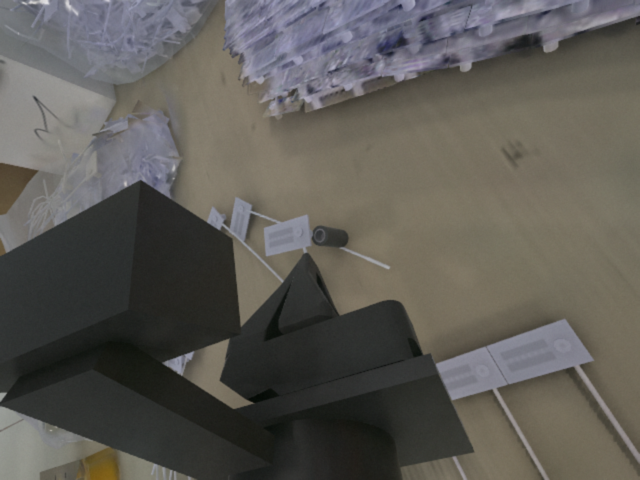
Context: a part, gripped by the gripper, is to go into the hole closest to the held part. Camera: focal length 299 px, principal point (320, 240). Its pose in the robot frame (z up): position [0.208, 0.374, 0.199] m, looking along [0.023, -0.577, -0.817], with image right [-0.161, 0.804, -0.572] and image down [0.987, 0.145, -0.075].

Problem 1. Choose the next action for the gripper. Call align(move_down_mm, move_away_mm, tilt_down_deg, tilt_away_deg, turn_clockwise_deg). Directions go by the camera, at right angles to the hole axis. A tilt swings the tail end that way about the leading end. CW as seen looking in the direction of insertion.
align(-0.3, -0.5, 2, 0, 0)

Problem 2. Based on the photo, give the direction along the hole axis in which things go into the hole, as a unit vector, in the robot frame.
[0.00, 0.00, -1.00]

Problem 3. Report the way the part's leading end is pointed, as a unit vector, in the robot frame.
[0.03, 0.00, -1.00]

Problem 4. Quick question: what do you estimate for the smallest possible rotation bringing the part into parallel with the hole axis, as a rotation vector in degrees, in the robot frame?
[0, 2, 0]

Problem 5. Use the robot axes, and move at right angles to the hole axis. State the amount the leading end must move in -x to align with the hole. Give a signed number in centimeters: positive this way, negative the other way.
0.0

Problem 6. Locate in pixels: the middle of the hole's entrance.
(319, 235)

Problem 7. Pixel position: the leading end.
(309, 234)

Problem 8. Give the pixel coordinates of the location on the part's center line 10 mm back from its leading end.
(299, 232)

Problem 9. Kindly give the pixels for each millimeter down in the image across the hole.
1.4

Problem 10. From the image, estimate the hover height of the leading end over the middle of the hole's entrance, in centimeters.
1.1 cm

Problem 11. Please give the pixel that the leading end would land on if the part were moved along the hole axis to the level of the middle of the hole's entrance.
(319, 235)
